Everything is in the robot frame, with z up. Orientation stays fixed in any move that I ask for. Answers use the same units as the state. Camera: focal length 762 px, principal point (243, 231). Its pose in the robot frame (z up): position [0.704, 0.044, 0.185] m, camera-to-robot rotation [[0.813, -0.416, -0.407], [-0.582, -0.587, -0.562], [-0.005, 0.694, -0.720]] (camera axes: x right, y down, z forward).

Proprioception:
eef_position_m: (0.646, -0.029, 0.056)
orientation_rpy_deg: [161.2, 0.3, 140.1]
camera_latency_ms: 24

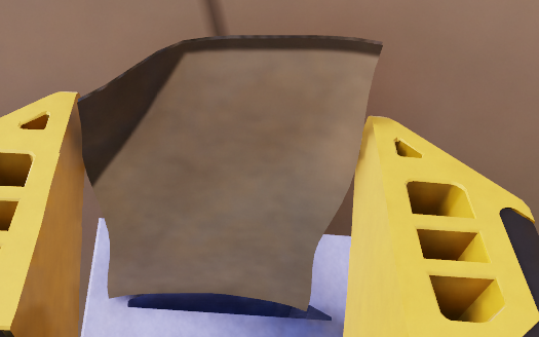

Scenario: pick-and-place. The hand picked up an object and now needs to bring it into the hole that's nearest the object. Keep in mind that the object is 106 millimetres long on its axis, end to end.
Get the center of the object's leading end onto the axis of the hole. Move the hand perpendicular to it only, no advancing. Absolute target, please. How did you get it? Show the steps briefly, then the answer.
Now at (0.646, -0.029, 0.056)
Move by (0.005, -0.004, 0.001)
x: 0.646 + 0.005 = 0.651
y: -0.029 - 0.004 = -0.033
z: 0.056 + 0.001 = 0.057
So: (0.651, -0.033, 0.057)
